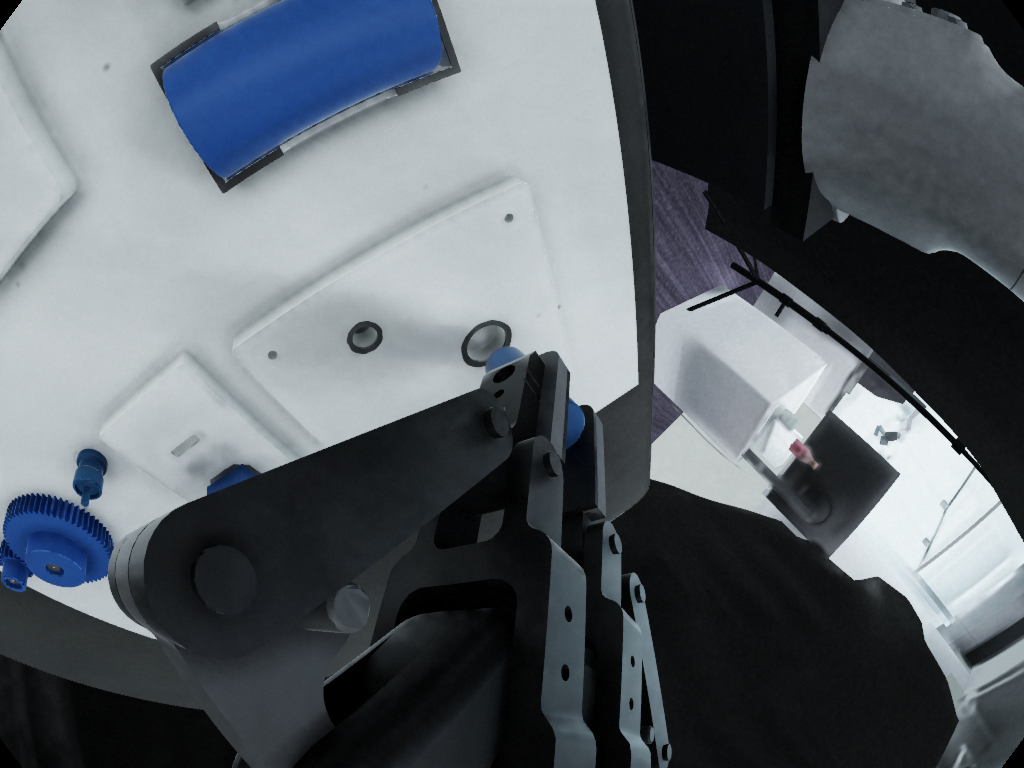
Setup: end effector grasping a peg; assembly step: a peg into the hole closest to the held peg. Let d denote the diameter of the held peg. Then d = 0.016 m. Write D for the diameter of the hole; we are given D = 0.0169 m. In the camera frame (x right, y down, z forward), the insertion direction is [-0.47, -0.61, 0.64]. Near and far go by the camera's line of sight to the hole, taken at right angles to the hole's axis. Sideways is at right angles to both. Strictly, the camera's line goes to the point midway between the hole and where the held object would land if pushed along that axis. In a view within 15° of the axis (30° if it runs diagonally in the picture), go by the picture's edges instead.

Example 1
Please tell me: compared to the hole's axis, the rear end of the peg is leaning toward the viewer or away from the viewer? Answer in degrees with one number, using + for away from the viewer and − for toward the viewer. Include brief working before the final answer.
If it were straight, the peg would be seen about 48° from end-on
It's seen about 26° from end-on
Its rear end leans 48 - 26 = 22° toward the viewer, so its leading end points away from the viewer
Final answer: -22

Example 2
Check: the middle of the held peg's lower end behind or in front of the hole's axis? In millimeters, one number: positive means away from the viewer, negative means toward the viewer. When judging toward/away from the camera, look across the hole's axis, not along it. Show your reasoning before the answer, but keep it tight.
Leading end at [506, 366], hole at [487, 344]
Gap along the axis ≈ 15.7 mm
Pushed straight in, it lands at [487, 343]
Its miss has a component of 0.1 px toward the viewer
Scale that way ≈ 1.83 px/mm
Offset = 0.1 / 1.83 = 0.1 mm
Final answer: -0.1
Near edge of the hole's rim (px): [476, 331]
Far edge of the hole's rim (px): [496, 355]
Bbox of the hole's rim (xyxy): [467, 325, 506, 361]
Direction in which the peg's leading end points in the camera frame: [-0.29, -0.36, 0.88]
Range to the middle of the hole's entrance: 16.9 cm
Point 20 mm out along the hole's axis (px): [511, 374]
